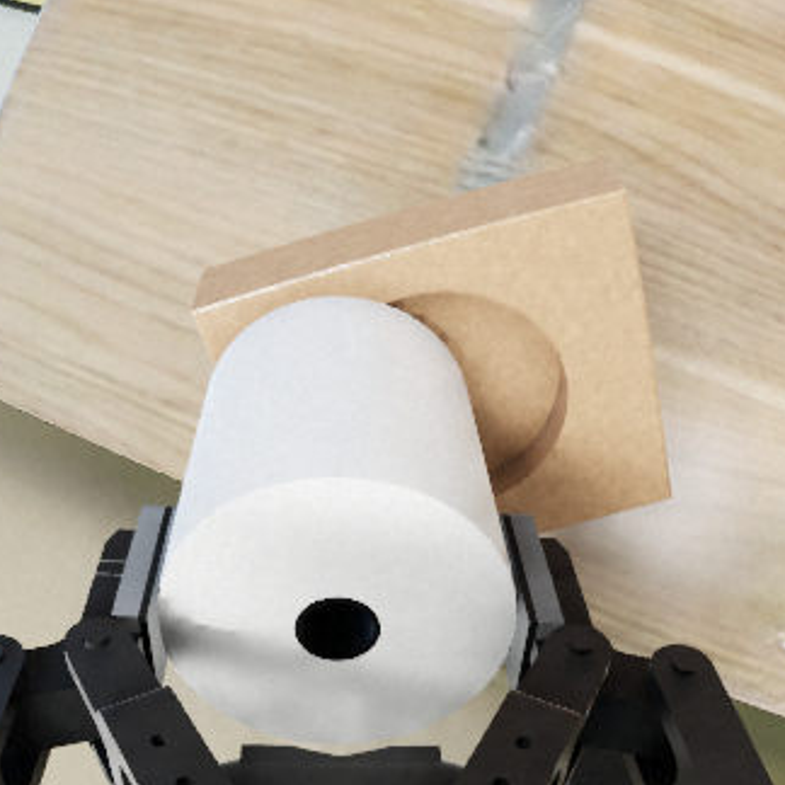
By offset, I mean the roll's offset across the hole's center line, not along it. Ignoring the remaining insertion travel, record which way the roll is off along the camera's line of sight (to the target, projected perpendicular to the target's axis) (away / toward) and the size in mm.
Toward, 3.3 mm

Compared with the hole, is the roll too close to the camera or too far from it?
Too close

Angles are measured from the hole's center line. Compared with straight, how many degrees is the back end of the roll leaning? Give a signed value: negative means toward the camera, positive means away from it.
-3°

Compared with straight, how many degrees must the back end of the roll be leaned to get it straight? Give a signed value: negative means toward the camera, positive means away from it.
+3°

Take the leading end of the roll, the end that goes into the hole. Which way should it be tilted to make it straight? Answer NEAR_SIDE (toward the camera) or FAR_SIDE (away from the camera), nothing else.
NEAR_SIDE

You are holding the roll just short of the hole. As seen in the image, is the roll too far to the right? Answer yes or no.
No

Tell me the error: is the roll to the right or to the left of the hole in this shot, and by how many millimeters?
To the left, 27.7 millimeters

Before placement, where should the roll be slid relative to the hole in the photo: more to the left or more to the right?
It should be slid more to the right.
